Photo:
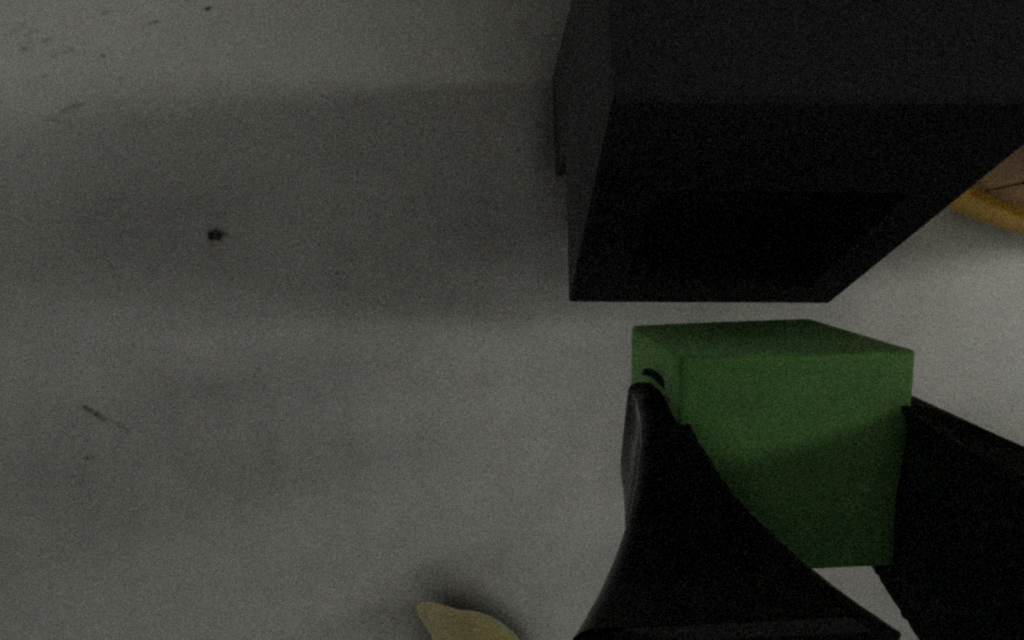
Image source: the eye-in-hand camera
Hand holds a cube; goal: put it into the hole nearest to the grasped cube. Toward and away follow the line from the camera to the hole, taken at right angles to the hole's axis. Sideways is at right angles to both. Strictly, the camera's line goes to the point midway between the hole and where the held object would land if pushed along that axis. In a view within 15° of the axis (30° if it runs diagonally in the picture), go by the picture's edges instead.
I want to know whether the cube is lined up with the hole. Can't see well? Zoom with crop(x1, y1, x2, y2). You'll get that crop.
crop(520, 40, 1000, 520)
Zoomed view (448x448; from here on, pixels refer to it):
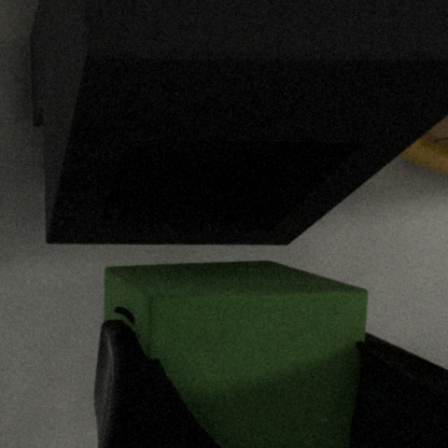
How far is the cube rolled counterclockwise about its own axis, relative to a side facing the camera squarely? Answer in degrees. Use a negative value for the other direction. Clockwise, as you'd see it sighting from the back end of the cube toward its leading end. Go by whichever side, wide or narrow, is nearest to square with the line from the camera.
-22
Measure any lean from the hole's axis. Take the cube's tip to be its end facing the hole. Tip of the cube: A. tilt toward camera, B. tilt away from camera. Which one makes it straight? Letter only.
B
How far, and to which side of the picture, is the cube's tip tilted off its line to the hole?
8° to the right
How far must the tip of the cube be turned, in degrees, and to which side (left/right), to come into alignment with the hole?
8 degrees, left
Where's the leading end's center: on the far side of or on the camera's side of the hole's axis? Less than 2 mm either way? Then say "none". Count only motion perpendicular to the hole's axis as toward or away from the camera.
none
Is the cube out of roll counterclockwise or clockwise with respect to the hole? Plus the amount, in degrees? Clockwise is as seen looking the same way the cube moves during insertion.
Clockwise, 1°
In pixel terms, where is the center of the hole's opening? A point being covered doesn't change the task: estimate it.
(210, 191)
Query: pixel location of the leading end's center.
(219, 274)
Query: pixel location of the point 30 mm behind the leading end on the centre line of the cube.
(215, 432)
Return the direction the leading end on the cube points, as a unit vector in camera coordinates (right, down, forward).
[-0.03, -0.99, -0.13]
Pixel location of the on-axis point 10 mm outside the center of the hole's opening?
(217, 240)
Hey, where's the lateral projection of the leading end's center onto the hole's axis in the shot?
(221, 273)
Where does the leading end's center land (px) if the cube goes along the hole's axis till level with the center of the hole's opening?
(209, 193)
